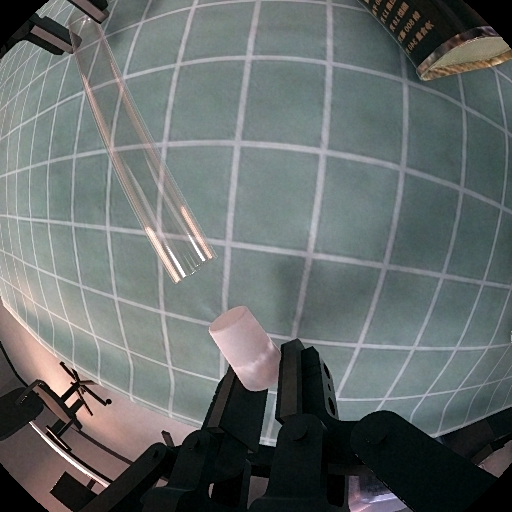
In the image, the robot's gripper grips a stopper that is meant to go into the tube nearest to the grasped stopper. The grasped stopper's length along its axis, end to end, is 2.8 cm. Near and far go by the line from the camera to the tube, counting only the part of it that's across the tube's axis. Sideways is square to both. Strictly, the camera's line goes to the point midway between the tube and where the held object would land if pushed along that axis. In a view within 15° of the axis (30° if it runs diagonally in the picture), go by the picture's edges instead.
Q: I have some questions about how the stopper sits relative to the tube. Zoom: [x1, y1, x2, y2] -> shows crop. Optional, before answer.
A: [130, 230, 310, 410]
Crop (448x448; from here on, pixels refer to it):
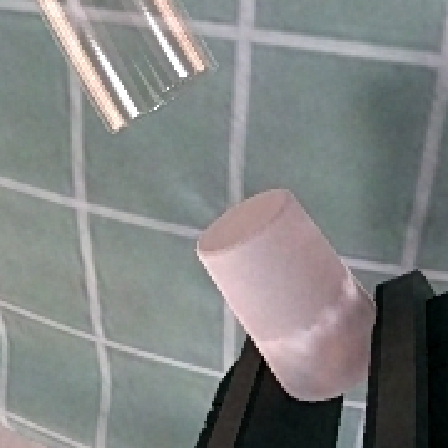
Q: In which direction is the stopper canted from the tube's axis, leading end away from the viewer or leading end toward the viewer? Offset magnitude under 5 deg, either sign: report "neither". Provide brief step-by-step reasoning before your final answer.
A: Leading end at [241, 219]
20 mm back along its center line: [312, 321]
If it were straight, that would be at [311, 320]
The difference has a component of 1.2 px toward the viewer
At about 3.39 px/mm, that's 1.2 / 3.39 = 0.4 mm
Its tail end leans asin(0.4 / 20) = 1° that way, so its leading end points away from the viewer
Answer: neither
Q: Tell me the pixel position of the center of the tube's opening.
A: [164, 99]
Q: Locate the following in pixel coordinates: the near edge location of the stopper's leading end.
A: [252, 235]
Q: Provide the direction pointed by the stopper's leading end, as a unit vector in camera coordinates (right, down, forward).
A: [-0.50, -0.86, -0.15]
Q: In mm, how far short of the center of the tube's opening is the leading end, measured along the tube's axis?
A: 18.7 mm
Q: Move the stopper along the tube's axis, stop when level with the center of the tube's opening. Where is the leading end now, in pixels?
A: [168, 105]
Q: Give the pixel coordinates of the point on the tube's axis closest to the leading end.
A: [226, 199]
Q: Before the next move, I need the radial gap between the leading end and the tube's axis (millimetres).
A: 12.1
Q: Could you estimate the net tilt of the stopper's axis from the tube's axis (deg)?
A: 1
